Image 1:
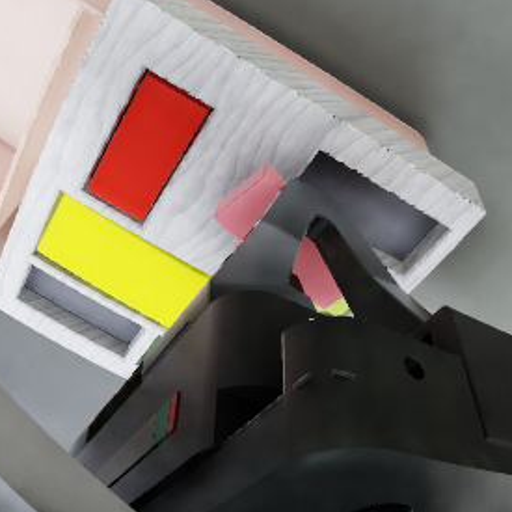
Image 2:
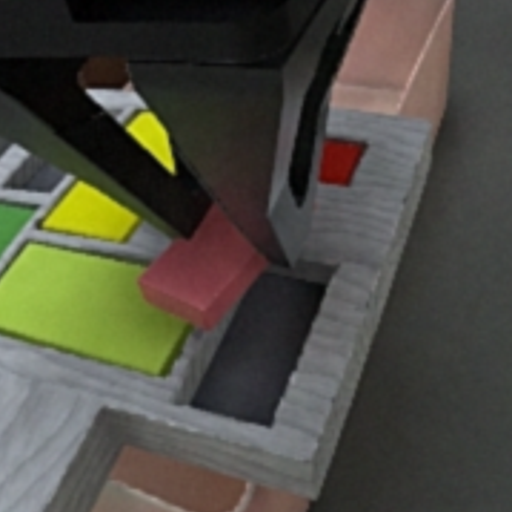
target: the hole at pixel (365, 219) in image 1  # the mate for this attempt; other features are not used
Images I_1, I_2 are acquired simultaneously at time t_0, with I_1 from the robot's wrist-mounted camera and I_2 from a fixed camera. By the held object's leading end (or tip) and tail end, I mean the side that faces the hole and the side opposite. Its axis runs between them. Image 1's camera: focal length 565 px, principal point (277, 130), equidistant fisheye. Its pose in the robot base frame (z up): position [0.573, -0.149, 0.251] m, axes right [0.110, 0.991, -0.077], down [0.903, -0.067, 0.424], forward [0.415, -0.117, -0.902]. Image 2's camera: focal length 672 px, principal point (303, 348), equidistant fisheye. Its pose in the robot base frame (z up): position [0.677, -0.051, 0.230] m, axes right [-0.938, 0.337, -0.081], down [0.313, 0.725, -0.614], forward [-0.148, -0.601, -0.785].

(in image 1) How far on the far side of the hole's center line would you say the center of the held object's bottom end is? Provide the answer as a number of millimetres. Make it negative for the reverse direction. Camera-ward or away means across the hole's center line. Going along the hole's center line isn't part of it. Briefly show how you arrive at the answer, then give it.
Image 1: leading end at (297, 233), hole at (365, 219)
Image 2: leading end at (234, 253), hole at (259, 327)
Let g be the gap along the axis, d the offset away from image 1's camera, and s the offset to the right in image 1
s ≈ -18.7 mm
In image 1 it looks 1.9 mm out along the axis: 0.56 g + 0.82 d + 0.09 s = 1.9
In image 2 it looks 17.6 mm out along the axis: 0.65 g - 0.07 d - 0.76 s = 17.6
Solving: g = 5.3 mm, d = 0.8 mm
Final answer: 0.8
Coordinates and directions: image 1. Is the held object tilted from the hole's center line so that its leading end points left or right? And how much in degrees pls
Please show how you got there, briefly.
Leading end at (297, 233)
10 mm back along its center line: (295, 256)
If it were straight, that would be at (295, 255)
The difference has a component of 0.1 px right
At about 3.87 px/mm, that's 0.1 / 3.87 = 0.0 mm
Its tail end leans asin(0.0 / 10) = 0° that way
Final answer: 0°
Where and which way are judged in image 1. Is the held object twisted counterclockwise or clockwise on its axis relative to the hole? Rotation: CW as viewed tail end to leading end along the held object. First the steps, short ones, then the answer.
Across its leading end, its midline runs from (240, 182) to (348, 277)
Matched to the hole, that would run from (229, 195) to (361, 267)
So it's rolled about 14° clockwise
Final answer: Clockwise
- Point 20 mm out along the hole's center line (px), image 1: (369, 264)
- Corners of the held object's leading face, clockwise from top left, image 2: (254, 188), (318, 210), (209, 334), (143, 302)
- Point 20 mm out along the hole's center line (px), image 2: (246, 261)
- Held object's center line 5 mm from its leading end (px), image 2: (230, 237)
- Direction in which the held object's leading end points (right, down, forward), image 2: [0.09, 0.61, 0.79]
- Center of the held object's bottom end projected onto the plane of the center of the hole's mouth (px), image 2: (237, 270)
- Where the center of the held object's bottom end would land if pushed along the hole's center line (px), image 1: (298, 222)
